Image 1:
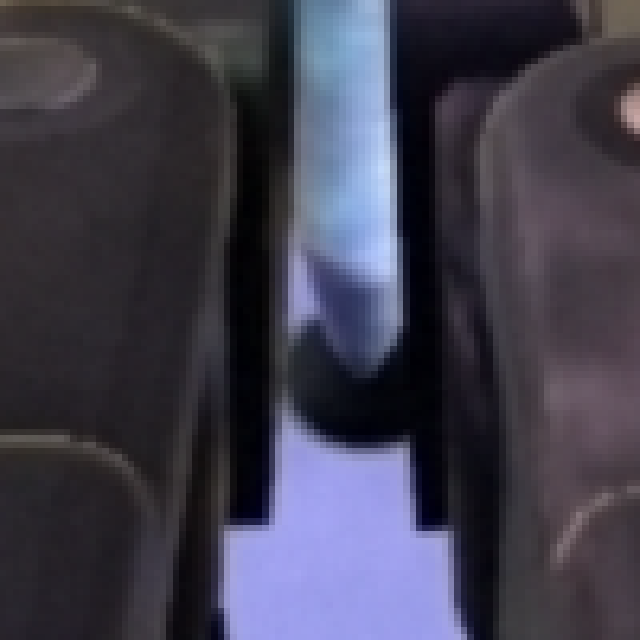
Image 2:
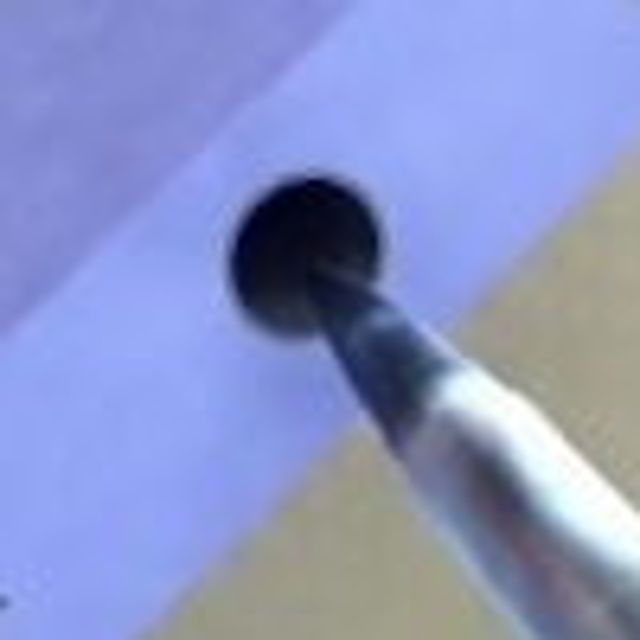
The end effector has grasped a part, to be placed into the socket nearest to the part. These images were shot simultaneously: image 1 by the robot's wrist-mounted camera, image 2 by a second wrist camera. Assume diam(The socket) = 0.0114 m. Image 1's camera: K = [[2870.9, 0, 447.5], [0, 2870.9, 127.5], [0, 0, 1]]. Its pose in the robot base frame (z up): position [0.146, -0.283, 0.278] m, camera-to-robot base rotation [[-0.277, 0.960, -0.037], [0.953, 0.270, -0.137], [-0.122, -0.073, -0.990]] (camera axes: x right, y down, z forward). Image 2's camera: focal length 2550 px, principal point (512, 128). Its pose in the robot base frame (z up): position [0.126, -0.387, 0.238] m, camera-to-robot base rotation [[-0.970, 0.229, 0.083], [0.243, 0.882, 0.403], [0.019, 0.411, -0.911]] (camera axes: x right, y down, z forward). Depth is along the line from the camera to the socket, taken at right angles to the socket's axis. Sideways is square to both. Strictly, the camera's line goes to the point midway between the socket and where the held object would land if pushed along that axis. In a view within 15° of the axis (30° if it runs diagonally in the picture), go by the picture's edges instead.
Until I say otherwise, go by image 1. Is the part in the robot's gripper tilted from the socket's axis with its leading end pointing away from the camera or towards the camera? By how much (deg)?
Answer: 8 degrees away
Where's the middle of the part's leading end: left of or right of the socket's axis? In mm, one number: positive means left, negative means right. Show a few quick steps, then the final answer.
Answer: Leading end at (362, 374), socket at (366, 375)
Gap along the axis ≈ 1.1 mm
Pushed straight in, it lands at (362, 381)
Its miss has a component of 3.8 px left
Scale that way ≈ 14.42 px/mm
Offset = 3.8 / 14.42 = 0.3 mm
Final answer: 0.3
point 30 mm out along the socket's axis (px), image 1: (371, 141)
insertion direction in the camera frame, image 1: [-0.03, 0.54, 0.84]
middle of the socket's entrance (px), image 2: (306, 257)
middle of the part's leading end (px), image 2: (306, 264)
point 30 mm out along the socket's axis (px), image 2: (527, 399)
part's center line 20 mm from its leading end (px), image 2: (410, 383)
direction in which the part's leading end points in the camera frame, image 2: [-0.39, -0.32, 0.86]
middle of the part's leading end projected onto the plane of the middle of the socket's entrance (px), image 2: (299, 259)
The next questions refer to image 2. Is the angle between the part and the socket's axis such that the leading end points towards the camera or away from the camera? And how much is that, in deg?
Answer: 3 degrees away
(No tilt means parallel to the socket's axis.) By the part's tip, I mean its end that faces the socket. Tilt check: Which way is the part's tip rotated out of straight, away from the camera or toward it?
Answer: The tip is rotated 3° away from the camera.
